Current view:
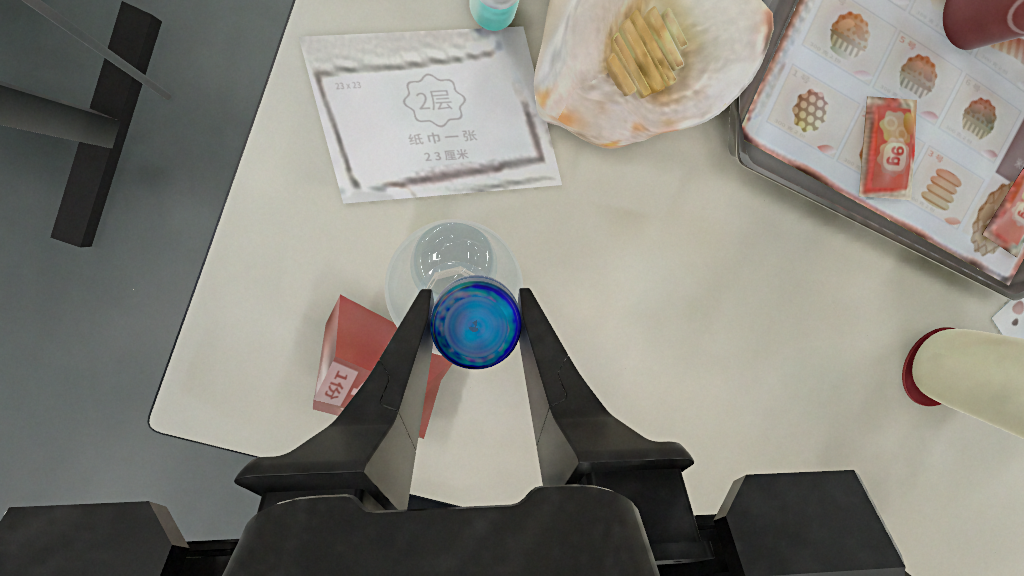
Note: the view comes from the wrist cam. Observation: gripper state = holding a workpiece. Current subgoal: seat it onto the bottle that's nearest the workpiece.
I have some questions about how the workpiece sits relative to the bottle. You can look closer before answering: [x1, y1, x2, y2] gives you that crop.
[400, 230, 570, 400]
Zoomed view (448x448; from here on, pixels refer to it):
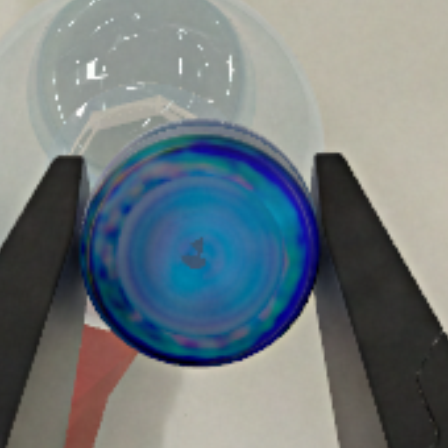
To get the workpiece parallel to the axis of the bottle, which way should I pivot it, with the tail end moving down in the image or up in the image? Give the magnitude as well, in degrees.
0°
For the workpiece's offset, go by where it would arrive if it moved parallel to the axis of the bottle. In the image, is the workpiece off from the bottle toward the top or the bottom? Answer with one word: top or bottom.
bottom
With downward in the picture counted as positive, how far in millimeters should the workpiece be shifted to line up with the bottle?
-3.6 mm
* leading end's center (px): [201, 228]
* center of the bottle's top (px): [149, 196]
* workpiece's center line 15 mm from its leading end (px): [200, 255]
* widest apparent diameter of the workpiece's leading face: 225 px
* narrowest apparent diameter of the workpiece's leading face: 217 px
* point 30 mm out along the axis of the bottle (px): [152, 248]
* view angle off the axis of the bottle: 12°
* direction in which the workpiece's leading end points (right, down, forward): [-0.08, -0.17, 0.98]
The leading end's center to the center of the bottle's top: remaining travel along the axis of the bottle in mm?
Hard to tell when looking along the axis: about 0 to 17 mm. A look from the side would settle it.
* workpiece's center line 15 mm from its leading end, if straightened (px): [208, 255]
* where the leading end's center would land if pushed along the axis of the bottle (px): [199, 218]
